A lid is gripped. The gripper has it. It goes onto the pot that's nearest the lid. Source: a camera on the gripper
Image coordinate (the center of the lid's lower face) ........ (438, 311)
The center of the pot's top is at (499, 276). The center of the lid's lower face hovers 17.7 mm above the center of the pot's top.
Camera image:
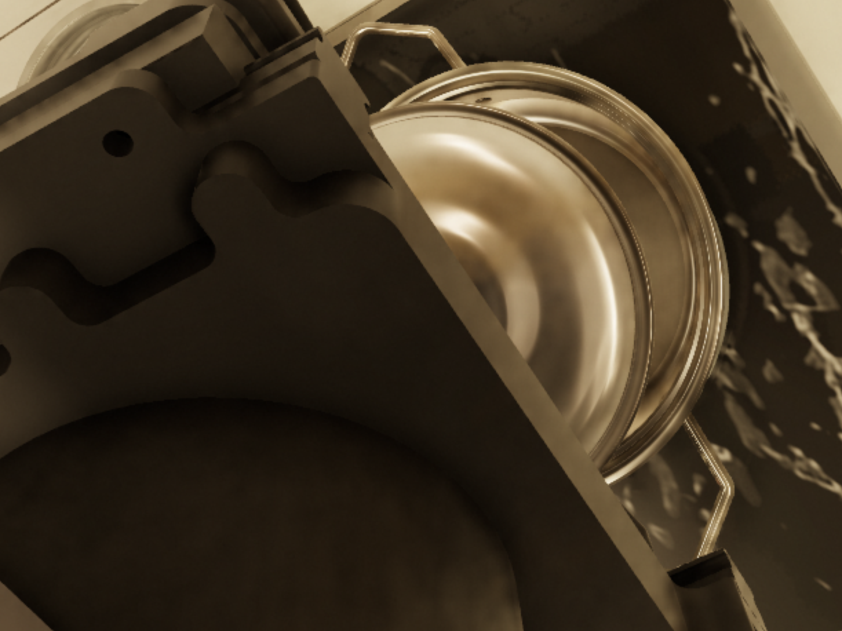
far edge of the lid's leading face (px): (244, 343)
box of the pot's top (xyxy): [306, 60, 725, 507]
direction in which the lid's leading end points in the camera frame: [0.25, 0.17, 0.95]
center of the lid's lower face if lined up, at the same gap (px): (473, 280)
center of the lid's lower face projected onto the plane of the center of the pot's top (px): (466, 306)

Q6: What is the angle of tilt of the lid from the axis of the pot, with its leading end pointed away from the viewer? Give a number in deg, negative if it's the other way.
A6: +7

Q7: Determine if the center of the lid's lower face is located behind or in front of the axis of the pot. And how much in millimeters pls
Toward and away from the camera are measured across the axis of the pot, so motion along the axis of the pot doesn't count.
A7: 9.0 mm behind
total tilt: 7°
